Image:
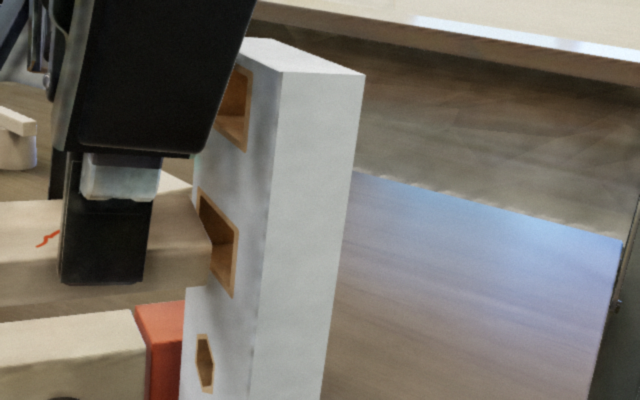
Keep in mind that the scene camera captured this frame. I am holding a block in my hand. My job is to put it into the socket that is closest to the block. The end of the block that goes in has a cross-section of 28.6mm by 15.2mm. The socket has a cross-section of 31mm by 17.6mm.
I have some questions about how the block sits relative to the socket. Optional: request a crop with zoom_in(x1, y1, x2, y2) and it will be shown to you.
zoom_in(0, 50, 320, 370)
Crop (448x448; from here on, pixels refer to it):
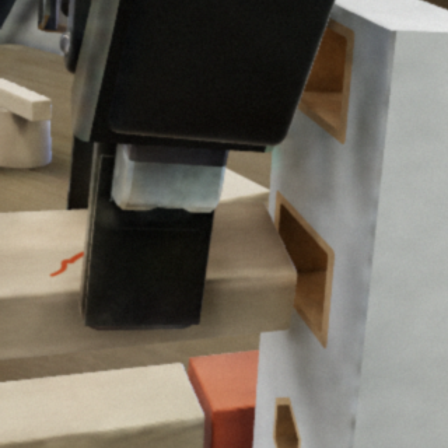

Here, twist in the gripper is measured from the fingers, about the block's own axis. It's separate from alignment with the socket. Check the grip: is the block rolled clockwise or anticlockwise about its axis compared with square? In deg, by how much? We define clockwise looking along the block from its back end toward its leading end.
clockwise, 11°

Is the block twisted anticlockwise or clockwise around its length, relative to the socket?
clockwise

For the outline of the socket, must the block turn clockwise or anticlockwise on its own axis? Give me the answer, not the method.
anticlockwise

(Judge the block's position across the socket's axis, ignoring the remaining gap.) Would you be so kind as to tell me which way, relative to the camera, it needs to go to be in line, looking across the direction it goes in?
Toward the camera

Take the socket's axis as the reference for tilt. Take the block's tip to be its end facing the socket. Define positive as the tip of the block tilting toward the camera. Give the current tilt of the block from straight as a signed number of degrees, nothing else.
2

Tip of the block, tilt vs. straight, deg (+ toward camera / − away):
2°
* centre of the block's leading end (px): x=277, y=263
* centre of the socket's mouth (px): x=299, y=265
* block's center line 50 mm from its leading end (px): x=28, y=282
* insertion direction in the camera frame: [0.89, -0.04, 0.46]
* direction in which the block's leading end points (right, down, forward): [0.90, -0.05, 0.43]
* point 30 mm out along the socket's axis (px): x=155, y=275
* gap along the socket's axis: 3 mm
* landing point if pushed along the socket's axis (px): x=289, y=262
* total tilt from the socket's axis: 2°
